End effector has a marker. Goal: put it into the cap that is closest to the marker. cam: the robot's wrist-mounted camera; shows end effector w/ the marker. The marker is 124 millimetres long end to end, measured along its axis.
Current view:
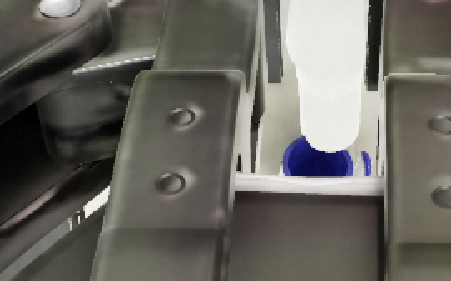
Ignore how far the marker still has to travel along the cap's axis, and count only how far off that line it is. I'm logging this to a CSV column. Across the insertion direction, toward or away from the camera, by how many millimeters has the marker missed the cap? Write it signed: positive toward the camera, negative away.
2

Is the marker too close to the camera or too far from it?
Too close

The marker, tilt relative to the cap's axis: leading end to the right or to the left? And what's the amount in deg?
Right, 7.5 degrees

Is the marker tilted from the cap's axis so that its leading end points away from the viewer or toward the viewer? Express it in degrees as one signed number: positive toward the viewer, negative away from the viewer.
-2.6

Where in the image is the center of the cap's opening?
[317, 164]

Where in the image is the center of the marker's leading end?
[330, 126]

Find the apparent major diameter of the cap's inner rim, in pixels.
60 px

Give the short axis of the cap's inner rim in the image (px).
52 px

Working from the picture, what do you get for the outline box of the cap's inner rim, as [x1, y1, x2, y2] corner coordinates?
[287, 138, 347, 191]

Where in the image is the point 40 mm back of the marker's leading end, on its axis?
[329, 9]

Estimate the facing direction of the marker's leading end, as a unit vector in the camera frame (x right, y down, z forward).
[0.05, 0.50, 0.87]

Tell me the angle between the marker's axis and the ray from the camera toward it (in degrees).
30.0 degrees

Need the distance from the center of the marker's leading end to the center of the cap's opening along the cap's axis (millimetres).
20 mm

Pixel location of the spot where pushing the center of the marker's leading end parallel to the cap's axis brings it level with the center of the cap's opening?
[317, 172]

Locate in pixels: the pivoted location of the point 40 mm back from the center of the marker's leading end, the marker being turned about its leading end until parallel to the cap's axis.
[361, 7]
